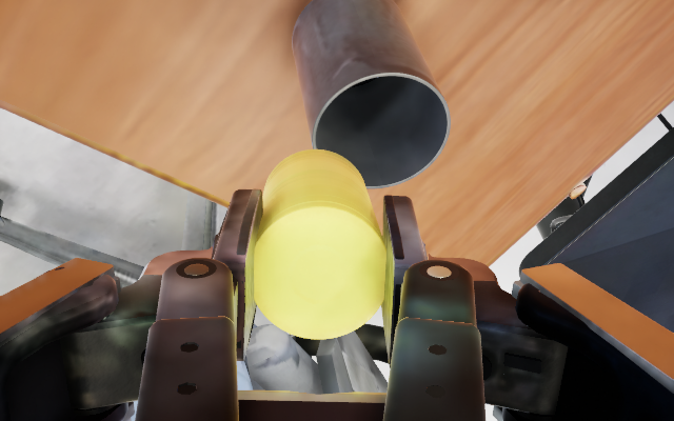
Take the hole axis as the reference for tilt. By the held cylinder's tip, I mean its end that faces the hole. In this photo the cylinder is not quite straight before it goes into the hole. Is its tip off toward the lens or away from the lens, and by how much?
Away from the lens, 26°

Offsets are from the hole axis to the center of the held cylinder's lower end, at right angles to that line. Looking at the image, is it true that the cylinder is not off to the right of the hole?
Yes

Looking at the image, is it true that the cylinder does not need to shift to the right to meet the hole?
No
